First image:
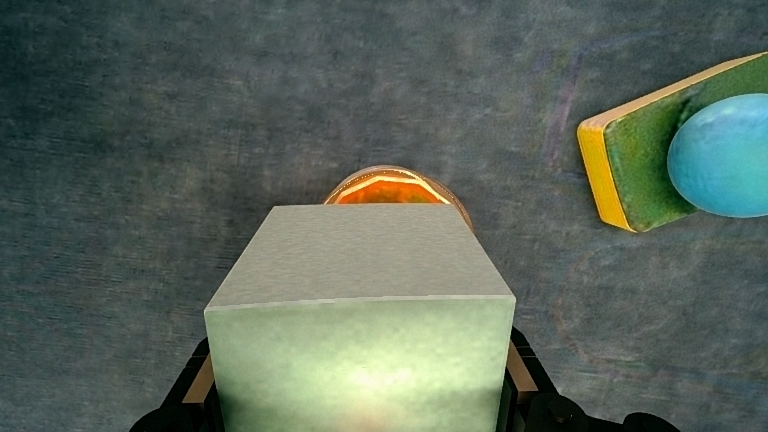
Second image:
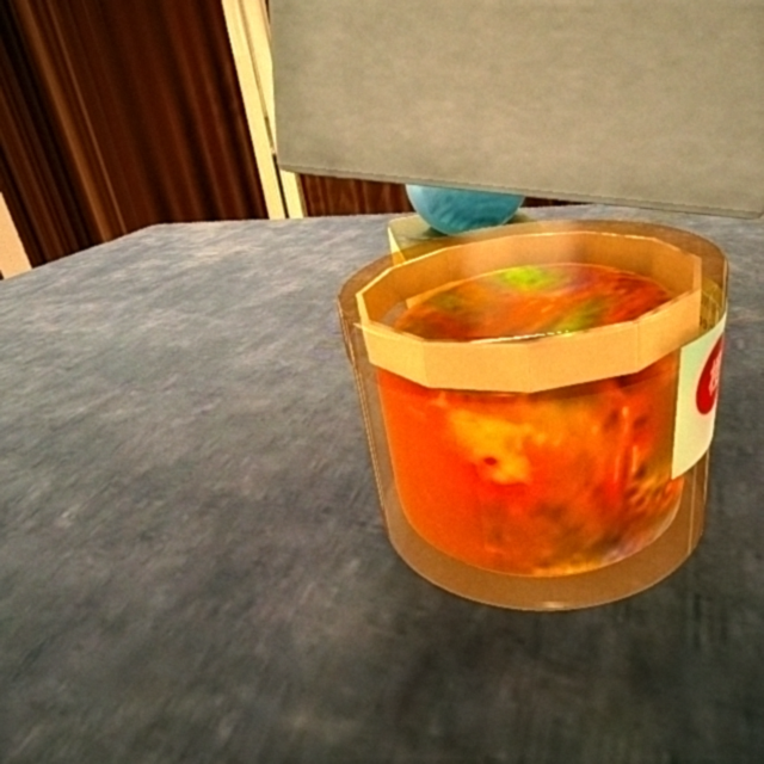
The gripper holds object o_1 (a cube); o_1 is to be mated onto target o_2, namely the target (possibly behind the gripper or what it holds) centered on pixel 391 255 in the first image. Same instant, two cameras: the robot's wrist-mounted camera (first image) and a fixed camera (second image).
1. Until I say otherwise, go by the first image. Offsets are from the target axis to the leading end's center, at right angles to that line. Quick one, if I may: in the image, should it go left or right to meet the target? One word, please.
right
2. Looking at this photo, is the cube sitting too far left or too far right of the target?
It's sitting too far left.
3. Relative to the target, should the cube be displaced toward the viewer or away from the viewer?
Toward the viewer
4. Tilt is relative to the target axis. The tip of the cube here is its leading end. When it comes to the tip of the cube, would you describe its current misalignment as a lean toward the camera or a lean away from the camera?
Toward
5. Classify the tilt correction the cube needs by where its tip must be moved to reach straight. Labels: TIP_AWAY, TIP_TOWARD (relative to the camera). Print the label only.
TIP_AWAY
